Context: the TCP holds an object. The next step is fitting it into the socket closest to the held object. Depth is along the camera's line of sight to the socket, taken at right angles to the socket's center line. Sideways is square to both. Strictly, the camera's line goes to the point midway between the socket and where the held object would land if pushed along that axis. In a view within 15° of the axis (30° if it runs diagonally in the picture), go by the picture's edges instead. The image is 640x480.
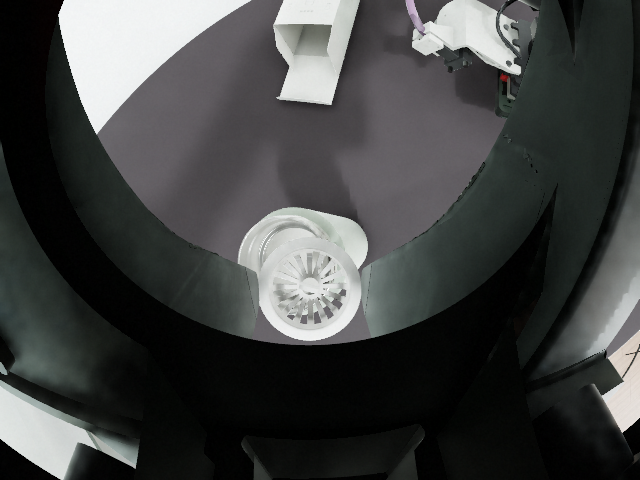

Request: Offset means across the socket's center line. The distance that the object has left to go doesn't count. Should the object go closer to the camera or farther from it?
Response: Farther
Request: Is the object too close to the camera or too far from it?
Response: Too close
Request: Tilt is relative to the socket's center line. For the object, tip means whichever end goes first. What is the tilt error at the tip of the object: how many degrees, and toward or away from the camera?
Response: 16° away from the camera
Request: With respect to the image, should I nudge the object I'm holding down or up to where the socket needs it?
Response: up
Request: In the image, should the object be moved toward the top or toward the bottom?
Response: Top
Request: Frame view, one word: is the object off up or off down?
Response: down
